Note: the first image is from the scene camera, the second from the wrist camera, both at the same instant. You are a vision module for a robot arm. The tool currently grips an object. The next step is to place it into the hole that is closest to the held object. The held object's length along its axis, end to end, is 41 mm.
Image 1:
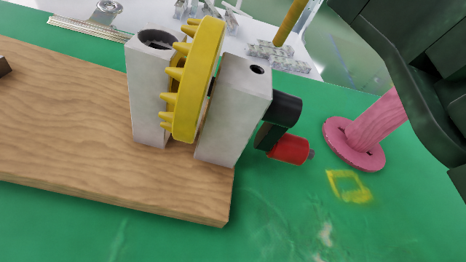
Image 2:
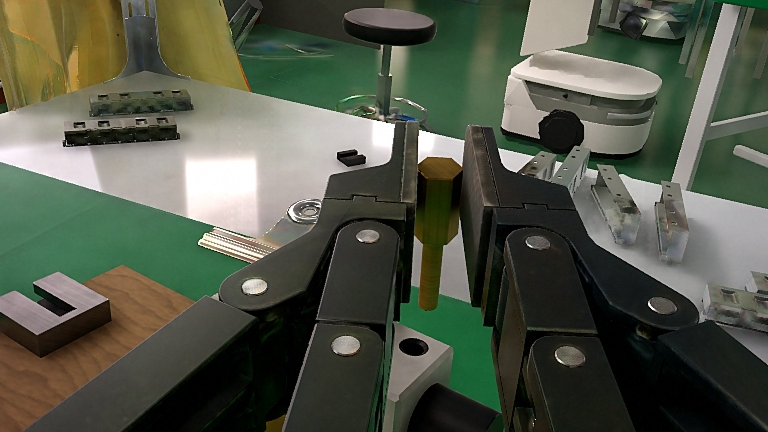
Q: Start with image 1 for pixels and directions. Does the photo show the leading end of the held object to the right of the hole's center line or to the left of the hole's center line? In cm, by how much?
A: 0.35 cm right
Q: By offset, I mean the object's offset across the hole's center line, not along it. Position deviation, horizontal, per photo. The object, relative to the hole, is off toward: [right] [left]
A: Right
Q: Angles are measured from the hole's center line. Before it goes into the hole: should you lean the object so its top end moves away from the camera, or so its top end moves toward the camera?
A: away
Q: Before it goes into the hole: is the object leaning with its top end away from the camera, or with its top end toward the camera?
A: toward
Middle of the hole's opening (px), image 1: [257, 69]
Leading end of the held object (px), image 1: [276, 44]
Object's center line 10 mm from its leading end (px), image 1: [288, 23]
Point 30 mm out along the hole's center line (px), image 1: [285, 5]
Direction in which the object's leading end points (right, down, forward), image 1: [-0.31, 0.52, 0.79]
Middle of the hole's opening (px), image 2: [413, 346]
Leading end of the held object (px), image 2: [427, 306]
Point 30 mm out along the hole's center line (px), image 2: [424, 249]
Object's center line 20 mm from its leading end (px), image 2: [433, 243]
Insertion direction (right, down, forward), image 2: [-0.07, 0.89, 0.45]
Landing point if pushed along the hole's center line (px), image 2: [422, 353]
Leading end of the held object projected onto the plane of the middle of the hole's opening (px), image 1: [263, 72]
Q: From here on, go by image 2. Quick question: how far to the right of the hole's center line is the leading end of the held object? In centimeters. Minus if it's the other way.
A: +0.25
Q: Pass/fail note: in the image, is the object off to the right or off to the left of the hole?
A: Off to the right
